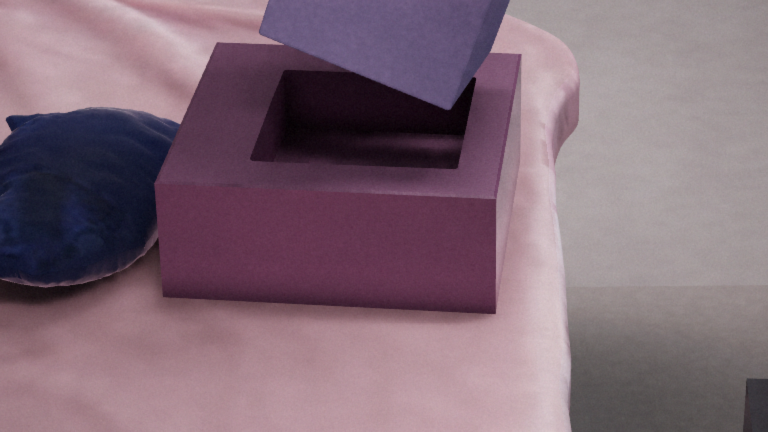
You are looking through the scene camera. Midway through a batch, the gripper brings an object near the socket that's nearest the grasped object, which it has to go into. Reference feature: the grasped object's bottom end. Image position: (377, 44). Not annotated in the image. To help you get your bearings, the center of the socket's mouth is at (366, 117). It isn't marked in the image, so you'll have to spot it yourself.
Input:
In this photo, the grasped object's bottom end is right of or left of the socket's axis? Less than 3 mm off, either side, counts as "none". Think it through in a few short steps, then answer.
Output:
Lower end at (377, 44), socket at (366, 117)
Gap along the axis ≈ 29.3 mm
Pushed straight in, it lands at (379, 119)
Its miss has a component of 12.6 px right
Scale that way ≈ 2.8 px/mm
Offset = 12.6 / 2.8 = 4.5 mm
Final answer: Right

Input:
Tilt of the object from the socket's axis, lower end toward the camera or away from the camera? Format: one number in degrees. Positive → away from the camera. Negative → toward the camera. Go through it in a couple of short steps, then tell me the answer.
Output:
If it were straight, the object would be seen about 65° from end-on
It's seen about 70° from end-on
Its top leans 70 - 65 = 5° away from the camera, so its lower end points toward the camera
Final answer: -5

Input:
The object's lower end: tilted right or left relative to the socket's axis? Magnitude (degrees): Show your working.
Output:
Lower end at (377, 44)
10 mm back along its center line: (386, 19)
If it were straight, that would be at (377, 18)
The difference has a component of 9.6 px right
At about 2.87 px/mm, that's 9.6 / 2.87 = 3.3 mm
Its top leans asin(3.3 / 10) = 19° that way, so its lower end points left
Final answer: Left, 19 deg

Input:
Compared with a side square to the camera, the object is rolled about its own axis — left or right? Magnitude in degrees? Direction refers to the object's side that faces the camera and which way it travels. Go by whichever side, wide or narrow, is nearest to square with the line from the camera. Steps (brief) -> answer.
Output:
Across its lower end, its midline runs from (285, 6) to (470, 82)
Square to the camera, that would run from (282, 10) to (472, 78)
So it's rolled about 8° left
Final answer: Left, 8 deg

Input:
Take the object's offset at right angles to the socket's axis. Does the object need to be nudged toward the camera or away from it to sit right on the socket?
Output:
Away from it

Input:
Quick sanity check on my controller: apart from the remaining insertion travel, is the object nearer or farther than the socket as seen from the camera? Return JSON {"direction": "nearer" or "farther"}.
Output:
{"direction": "nearer"}

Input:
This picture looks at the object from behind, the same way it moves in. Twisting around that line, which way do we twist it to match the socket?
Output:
Counterclockwise.

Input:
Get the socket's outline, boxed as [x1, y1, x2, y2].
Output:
[248, 69, 476, 170]

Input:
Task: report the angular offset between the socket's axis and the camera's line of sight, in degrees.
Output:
63 deg

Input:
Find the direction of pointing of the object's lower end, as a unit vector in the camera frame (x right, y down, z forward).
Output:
[-0.32, 0.86, 0.41]

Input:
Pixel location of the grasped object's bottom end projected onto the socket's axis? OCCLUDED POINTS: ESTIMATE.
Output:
(364, 43)
